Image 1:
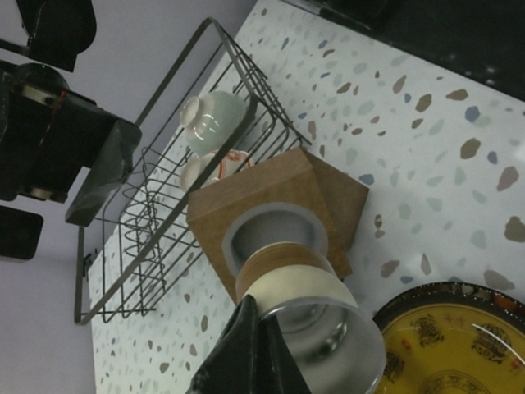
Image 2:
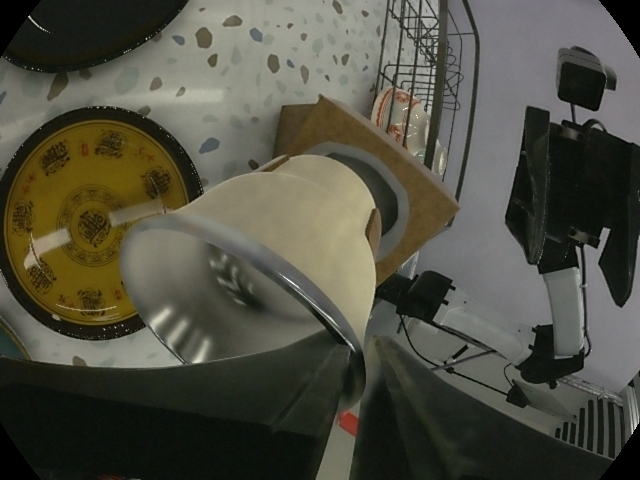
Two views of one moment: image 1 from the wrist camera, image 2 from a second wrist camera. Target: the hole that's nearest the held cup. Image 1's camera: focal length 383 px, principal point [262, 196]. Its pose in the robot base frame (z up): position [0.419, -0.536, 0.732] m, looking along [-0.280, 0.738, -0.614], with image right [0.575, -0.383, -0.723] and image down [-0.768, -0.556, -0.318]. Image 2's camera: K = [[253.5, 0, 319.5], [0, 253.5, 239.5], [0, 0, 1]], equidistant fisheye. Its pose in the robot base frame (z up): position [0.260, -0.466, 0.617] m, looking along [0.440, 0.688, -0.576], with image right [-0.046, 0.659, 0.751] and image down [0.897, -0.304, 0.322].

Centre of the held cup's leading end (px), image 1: [283, 282]
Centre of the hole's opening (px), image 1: [275, 251]
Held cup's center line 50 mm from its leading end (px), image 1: [297, 326]
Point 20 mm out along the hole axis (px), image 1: [279, 266]
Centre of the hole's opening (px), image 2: [340, 208]
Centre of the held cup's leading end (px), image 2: [314, 216]
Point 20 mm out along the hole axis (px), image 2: [329, 219]
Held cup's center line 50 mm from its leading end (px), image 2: [270, 276]
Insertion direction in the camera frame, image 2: [0.37, -0.39, 0.84]
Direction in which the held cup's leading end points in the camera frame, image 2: [0.29, -0.50, 0.82]
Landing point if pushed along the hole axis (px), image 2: [333, 200]
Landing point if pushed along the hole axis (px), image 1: [277, 258]
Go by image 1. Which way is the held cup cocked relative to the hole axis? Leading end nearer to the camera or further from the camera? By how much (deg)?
Further, 8°
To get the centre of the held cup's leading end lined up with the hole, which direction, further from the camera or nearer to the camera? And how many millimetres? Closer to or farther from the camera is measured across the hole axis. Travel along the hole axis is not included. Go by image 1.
Nearer, 6.7 mm
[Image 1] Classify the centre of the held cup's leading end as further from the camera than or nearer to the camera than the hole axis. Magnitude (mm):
Further, 6.7 mm
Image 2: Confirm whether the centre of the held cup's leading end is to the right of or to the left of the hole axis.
Left
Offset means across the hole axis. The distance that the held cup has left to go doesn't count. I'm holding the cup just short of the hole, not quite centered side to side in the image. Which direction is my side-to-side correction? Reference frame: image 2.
Rightward.
